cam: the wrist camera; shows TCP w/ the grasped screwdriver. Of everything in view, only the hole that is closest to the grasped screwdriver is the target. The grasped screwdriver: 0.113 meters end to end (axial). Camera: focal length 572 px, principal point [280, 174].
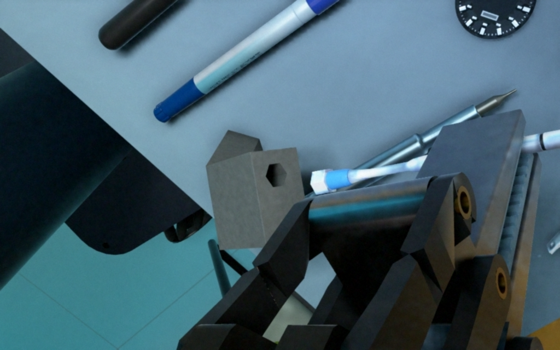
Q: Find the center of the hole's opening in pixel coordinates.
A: [276, 175]
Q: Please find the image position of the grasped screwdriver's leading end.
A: [317, 182]
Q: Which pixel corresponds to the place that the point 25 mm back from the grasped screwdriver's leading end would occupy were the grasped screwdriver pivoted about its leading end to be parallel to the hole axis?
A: [364, 173]
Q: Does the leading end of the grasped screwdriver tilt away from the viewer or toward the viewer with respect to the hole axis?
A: toward
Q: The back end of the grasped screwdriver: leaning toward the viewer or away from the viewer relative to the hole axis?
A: away
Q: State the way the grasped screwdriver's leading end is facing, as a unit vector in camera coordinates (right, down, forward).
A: [-0.77, 0.16, 0.62]
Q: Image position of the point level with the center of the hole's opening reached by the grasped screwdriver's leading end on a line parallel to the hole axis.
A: [283, 189]
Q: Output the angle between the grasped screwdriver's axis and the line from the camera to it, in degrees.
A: 55.2
